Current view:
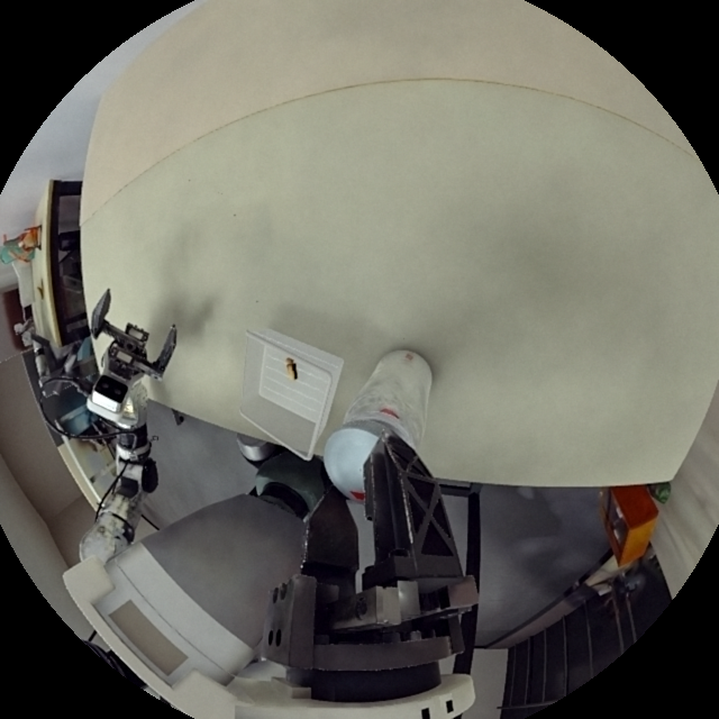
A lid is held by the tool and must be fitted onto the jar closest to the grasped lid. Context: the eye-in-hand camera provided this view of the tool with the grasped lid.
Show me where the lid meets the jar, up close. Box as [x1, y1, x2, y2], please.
[310, 390, 440, 520]
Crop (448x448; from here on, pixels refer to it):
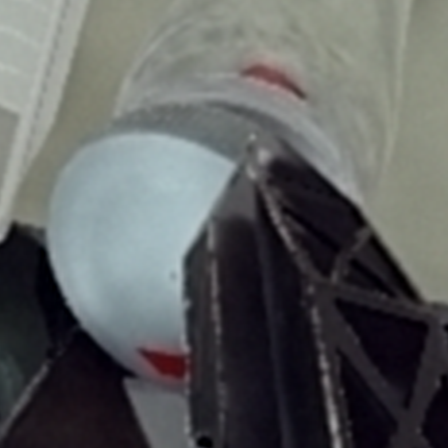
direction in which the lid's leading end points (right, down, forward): [0.50, -0.15, 0.85]
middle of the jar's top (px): (220, 210)
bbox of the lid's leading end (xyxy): [73, 101, 354, 377]
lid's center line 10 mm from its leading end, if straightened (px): (185, 289)
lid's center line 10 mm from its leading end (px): (172, 277)
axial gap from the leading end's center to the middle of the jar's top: 7.5 mm
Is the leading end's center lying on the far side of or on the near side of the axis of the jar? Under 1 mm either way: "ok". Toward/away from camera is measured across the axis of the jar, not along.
far side
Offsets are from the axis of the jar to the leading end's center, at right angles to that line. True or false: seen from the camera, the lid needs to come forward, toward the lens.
True
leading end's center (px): (203, 248)
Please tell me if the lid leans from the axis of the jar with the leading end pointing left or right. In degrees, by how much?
right, 15.0°
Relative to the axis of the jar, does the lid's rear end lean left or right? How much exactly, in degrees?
left, 15.0°
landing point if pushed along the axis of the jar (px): (215, 219)
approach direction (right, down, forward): [0.30, -0.33, 0.90]
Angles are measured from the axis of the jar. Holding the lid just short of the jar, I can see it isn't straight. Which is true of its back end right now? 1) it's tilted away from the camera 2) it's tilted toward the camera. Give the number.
2
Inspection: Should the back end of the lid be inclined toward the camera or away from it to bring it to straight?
The back end should be inclined 5.0° away from the camera.
